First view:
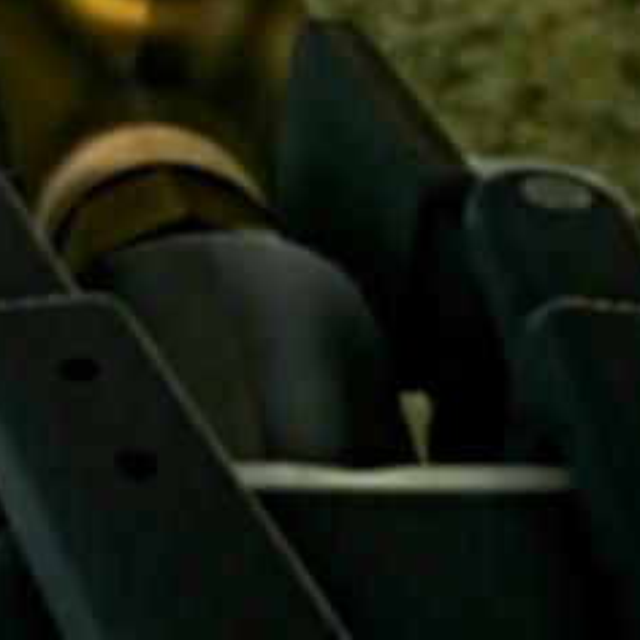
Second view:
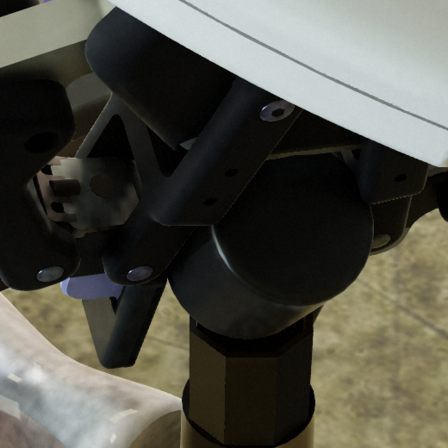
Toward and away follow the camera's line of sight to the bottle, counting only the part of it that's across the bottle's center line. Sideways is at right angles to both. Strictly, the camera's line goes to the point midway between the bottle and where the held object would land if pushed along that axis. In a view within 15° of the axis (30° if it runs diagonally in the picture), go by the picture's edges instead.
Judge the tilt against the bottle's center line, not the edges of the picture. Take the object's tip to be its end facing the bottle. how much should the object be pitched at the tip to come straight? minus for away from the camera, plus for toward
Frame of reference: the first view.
-35°
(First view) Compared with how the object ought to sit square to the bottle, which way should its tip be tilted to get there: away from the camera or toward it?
Away from the camera
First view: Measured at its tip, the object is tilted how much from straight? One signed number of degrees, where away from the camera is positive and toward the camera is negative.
-35°
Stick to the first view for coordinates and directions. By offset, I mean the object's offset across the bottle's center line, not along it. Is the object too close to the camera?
Yes.
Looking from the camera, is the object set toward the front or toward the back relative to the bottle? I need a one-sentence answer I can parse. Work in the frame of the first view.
It is set toward the front.
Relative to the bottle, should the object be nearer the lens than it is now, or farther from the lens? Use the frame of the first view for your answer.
Farther
